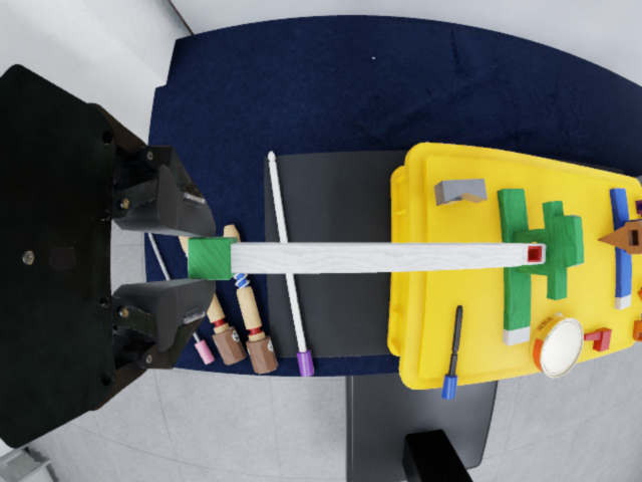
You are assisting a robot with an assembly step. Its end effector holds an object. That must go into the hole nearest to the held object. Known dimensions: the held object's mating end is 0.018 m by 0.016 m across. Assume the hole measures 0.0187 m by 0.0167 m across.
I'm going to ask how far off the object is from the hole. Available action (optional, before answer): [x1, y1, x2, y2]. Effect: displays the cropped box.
[422, 110, 642, 330]
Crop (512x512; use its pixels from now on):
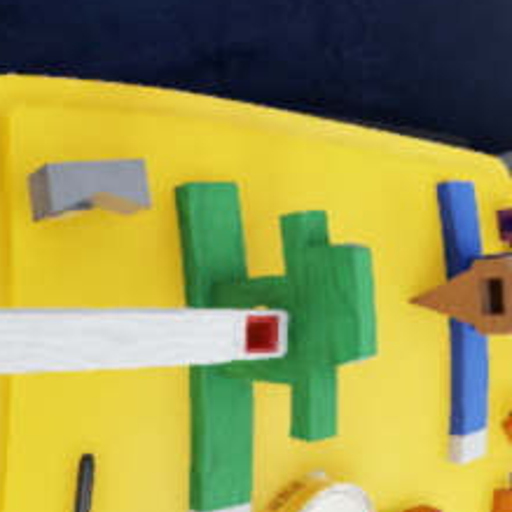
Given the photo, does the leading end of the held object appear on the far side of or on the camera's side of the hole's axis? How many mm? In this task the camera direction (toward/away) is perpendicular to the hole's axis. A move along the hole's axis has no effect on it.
2.2 mm to the far side
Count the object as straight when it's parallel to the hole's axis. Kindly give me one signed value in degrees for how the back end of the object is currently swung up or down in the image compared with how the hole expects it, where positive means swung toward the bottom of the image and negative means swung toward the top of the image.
-4°
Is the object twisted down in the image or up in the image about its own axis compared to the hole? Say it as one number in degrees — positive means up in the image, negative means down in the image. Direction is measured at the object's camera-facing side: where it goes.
-4
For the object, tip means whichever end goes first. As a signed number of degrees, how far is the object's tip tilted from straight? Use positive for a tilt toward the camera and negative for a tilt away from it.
-10°
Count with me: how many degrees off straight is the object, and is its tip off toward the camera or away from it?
10 degrees, away from the camera.
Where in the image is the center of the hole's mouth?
x=491, y=296
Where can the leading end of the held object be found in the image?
x=276, y=332
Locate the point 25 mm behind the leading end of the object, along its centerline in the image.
x=236, y=333
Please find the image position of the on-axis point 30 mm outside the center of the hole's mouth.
x=464, y=301
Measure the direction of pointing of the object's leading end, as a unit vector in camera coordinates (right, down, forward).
[0.99, 0.00, 0.12]
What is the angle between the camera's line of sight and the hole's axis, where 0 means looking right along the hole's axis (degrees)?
32
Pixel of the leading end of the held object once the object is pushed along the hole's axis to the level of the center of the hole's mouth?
x=488, y=297
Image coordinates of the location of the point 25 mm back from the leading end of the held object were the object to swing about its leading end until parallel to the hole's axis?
x=229, y=338
